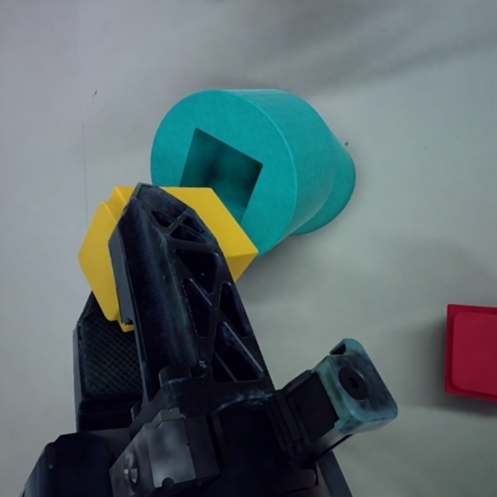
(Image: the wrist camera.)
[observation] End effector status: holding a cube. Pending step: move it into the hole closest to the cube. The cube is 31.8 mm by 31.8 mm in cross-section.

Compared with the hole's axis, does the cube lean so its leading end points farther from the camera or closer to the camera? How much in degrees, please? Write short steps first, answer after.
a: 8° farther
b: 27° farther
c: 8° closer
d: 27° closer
If it were straight, the cube would be seen about 39° from end-on
It's seen about 47° from end-on
Its back end leans 47 - 39 = 8° farther from the camera, so its leading end points closer to the camera
Answer: c
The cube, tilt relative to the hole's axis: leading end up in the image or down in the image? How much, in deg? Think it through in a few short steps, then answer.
Leading end at (212, 248)
30 mm back along its center line: (142, 257)
If it were straight, that would be at (159, 280)
The difference has a component of 27.1 px up in the image
At about 3.21 px/mm, that's 27.1 / 3.21 = 8.4 mm
Its back end leans asin(8.4 / 30) = 16° that way, so its leading end points down in the image
Answer: down, 16°
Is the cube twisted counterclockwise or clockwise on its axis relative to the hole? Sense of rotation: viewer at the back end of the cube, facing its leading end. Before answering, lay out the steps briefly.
Across its leading end, its midline runs from (191, 218) to (235, 281)
Matched to the hole, that would run from (188, 225) to (239, 274)
So it's rolled about 13° clockwise
Answer: clockwise
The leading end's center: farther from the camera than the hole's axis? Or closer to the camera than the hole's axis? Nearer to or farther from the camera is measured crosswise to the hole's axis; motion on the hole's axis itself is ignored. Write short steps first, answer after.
Leading end at (212, 248), hole at (216, 182)
Gap along the axis ≈ 24.3 mm
Pushed straight in, it lands at (244, 229)
Its miss has a component of 5.2 px closer to the camera
Scale that way ≈ 1.98 px/mm
Offset = 5.2 / 1.98 = 2.6 mm
Answer: closer
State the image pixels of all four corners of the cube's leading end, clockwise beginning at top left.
(210, 187), (259, 251), (215, 308), (174, 245)
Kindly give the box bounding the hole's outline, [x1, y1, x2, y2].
[175, 126, 263, 234]
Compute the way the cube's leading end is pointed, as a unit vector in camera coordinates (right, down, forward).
[0.67, -0.10, 0.74]
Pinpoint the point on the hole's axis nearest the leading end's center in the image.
(180, 194)
